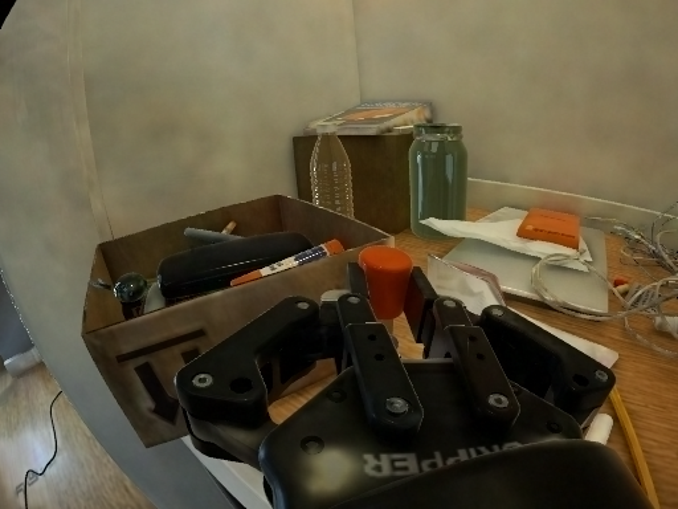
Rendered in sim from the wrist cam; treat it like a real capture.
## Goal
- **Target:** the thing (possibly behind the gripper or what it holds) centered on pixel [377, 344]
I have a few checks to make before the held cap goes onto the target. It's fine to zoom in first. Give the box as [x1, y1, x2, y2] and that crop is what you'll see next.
[290, 240, 460, 410]
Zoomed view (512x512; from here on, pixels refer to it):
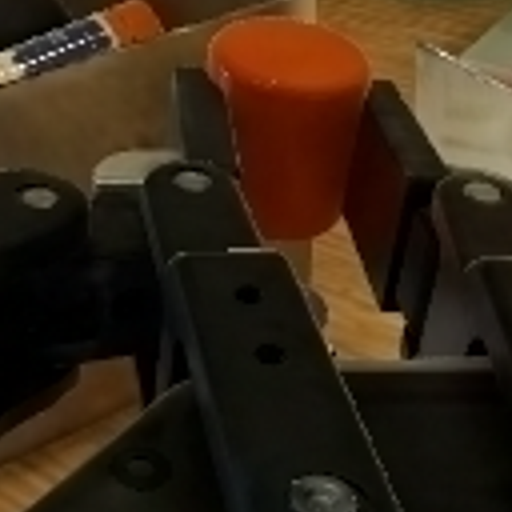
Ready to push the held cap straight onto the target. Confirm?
Not yet. Tilt the held cap's top 10° left, pivoting on its bottom. Move the held cap 0.8 mm left and 12.1 mm closer to the camera. Then push it straight on.
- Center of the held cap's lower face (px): x=266, y=195
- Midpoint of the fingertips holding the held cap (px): x=277, y=126
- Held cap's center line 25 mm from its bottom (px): x=290, y=66
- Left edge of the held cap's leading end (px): x=189, y=186
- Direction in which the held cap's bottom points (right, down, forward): [-0.09, 0.89, 0.45]
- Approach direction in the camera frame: [0.08, 0.91, 0.41]
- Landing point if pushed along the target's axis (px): x=268, y=271
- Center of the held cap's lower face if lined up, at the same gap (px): x=262, y=236
